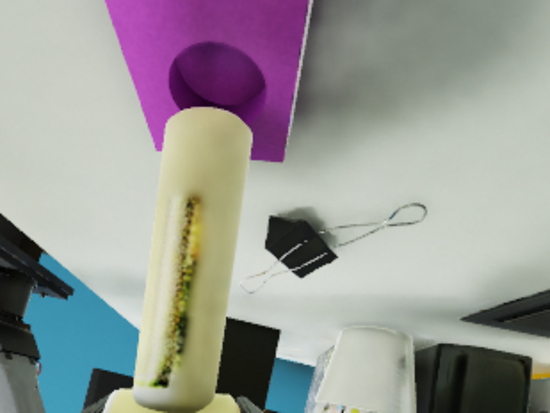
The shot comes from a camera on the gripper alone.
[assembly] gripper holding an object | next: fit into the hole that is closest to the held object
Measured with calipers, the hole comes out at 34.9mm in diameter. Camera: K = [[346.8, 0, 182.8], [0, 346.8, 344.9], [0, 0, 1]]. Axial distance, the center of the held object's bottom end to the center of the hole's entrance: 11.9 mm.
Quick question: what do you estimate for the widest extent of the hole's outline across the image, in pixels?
102 px

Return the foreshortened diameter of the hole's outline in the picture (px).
85 px

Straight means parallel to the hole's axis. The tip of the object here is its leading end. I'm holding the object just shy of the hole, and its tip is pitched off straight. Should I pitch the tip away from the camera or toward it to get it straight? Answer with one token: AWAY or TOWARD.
AWAY

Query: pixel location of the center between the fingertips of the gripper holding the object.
(176, 391)

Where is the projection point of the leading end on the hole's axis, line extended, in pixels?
(209, 122)

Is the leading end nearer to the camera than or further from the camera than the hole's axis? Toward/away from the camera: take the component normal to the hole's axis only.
Further

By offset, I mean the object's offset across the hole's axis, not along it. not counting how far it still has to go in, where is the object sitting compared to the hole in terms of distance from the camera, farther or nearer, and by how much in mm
farther, 2.7 mm

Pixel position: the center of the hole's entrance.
(216, 92)

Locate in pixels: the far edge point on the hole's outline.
(207, 128)

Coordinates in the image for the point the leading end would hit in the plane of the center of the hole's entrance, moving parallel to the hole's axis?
(215, 98)

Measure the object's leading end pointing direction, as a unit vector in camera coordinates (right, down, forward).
[0.09, -0.99, -0.10]

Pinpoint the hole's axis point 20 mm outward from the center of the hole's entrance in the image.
(203, 142)

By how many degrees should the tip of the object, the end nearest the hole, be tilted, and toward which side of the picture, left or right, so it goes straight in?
9° to the right

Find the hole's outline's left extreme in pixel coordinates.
(168, 76)

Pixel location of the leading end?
(207, 127)
